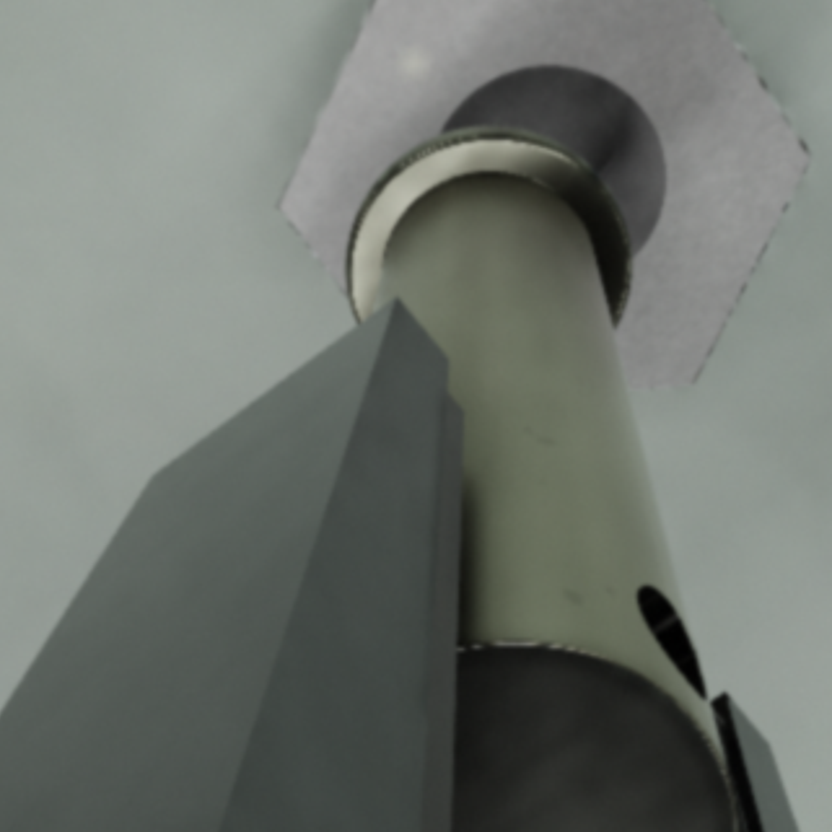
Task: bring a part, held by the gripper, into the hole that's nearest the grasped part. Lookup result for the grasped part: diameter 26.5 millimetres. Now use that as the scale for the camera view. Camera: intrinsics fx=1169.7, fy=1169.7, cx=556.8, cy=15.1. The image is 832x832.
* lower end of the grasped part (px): (489, 259)
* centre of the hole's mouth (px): (548, 182)
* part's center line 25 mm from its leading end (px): (492, 386)
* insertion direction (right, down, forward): [-0.07, -0.16, 0.98]
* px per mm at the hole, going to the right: 8.5
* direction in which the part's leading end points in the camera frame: [-0.06, -0.17, 0.98]
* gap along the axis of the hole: 26 mm
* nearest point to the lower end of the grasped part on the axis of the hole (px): (565, 264)
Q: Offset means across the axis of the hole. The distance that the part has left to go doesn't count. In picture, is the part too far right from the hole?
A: No
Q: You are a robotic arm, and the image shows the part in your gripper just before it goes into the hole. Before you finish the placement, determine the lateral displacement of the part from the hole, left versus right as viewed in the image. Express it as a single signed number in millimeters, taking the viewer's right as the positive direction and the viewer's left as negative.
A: -7 mm
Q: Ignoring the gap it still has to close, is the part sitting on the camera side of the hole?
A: Yes
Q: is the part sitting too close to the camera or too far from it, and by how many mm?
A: too close to the camera, 1 mm
